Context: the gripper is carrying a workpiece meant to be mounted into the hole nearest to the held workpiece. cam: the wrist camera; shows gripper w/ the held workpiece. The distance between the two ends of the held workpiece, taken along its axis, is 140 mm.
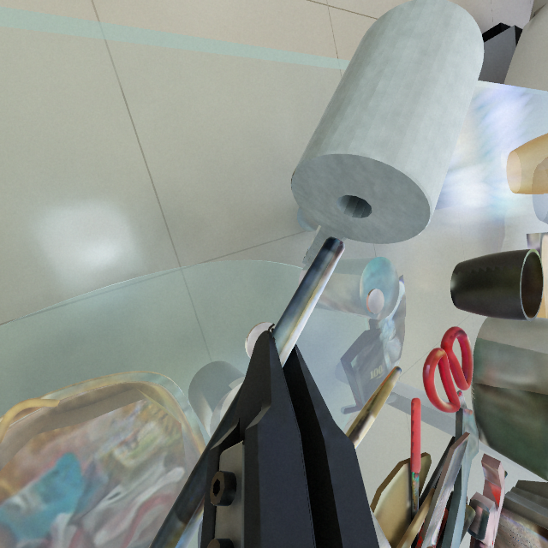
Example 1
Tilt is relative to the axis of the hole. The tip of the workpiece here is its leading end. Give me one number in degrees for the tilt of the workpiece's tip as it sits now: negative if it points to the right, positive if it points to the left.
-6°
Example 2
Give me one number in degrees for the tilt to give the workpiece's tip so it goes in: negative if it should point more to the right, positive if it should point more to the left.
+6°
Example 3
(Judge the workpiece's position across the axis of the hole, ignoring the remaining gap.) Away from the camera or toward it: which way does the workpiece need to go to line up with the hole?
toward
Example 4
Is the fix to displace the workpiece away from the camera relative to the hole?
No
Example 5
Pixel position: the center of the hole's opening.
(353, 207)
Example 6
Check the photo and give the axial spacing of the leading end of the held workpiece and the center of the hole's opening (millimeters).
10 mm
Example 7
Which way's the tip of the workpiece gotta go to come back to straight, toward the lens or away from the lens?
Away
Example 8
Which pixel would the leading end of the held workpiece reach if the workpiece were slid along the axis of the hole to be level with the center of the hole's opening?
(348, 214)
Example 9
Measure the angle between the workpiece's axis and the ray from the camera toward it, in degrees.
80°
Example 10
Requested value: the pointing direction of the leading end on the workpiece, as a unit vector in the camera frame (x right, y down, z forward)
[0.48, -0.88, -0.04]
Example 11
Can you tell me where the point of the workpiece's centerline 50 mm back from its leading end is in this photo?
(266, 369)
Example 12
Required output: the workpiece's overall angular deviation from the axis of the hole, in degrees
17°
